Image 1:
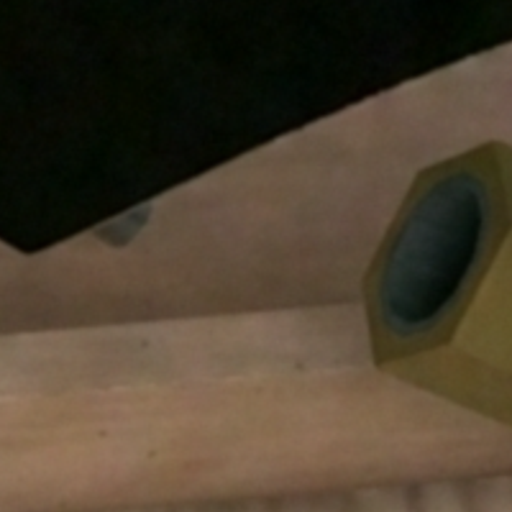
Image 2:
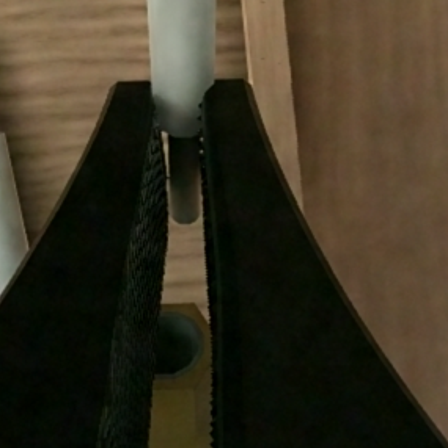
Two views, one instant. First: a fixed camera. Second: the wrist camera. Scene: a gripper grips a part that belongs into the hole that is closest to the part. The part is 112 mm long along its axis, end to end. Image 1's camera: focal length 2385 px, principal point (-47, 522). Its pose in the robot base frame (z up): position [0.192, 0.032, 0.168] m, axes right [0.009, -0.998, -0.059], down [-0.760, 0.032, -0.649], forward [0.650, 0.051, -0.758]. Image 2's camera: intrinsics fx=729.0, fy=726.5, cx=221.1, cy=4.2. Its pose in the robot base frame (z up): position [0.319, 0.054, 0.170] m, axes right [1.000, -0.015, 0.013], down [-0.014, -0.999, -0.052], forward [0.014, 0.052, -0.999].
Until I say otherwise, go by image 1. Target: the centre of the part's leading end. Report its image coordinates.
(132, 220)
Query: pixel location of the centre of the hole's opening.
(433, 254)
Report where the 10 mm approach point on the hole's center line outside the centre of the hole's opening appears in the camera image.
(312, 200)
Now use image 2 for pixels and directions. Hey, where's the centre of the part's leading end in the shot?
(185, 212)
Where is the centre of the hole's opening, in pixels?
(166, 344)
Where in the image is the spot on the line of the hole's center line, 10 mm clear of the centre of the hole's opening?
(163, 300)
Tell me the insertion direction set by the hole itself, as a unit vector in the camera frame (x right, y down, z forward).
[0.01, 0.87, 0.49]
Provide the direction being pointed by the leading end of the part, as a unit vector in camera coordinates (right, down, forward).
[-0.02, 0.78, 0.63]
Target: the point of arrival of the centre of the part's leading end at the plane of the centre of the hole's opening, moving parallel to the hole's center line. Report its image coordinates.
(188, 290)
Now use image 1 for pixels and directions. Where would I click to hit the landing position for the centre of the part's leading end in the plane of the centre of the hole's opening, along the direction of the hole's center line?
(341, 311)
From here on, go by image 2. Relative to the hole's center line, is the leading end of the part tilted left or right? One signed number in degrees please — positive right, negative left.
-1
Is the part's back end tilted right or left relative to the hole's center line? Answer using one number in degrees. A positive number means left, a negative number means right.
-1
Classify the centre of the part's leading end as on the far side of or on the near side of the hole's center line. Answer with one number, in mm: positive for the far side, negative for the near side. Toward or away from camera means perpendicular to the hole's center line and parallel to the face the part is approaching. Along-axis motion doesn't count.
9.6
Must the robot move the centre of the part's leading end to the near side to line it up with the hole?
yes
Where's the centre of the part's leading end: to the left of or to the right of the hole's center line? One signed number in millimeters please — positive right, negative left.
4.1
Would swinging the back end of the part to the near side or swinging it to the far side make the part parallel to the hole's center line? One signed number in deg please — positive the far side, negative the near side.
10
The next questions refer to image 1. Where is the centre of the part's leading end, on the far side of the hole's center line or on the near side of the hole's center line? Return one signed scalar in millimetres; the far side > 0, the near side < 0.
8.5
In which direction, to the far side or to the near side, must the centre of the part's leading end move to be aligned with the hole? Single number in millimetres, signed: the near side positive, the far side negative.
8.5
